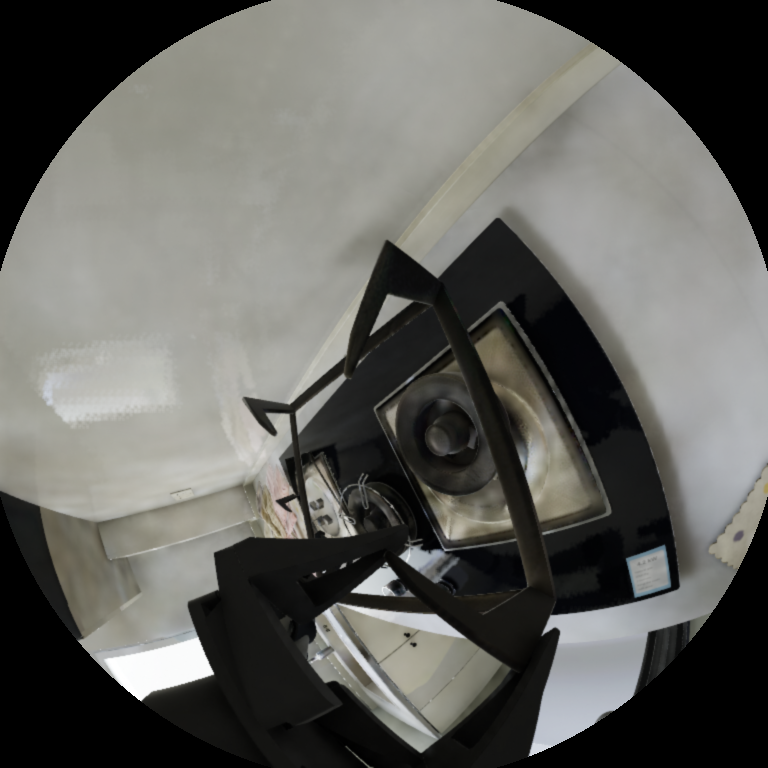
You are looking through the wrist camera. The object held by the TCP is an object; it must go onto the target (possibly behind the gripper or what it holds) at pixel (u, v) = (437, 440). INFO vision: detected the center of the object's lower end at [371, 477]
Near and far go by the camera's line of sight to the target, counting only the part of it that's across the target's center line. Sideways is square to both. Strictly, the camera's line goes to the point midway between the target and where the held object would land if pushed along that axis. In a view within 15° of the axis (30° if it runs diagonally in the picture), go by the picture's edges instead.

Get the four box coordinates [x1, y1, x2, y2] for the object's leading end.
[289, 280, 558, 603]
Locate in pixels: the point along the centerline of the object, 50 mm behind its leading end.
[316, 480]
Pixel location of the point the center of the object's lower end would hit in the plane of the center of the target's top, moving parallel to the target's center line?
[434, 445]
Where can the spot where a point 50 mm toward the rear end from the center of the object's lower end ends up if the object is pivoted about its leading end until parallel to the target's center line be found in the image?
[315, 502]
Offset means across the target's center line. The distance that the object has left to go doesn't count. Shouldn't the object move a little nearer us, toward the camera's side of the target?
Yes
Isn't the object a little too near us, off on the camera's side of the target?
No
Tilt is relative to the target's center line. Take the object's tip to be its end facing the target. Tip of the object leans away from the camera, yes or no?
Yes
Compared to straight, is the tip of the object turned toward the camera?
No
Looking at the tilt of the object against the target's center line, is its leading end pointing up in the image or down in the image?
Down
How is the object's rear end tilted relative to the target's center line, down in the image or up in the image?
Up
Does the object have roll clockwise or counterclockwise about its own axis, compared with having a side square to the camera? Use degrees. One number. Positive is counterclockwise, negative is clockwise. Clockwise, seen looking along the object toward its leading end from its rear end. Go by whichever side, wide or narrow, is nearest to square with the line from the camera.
11
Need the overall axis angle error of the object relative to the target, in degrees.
19°
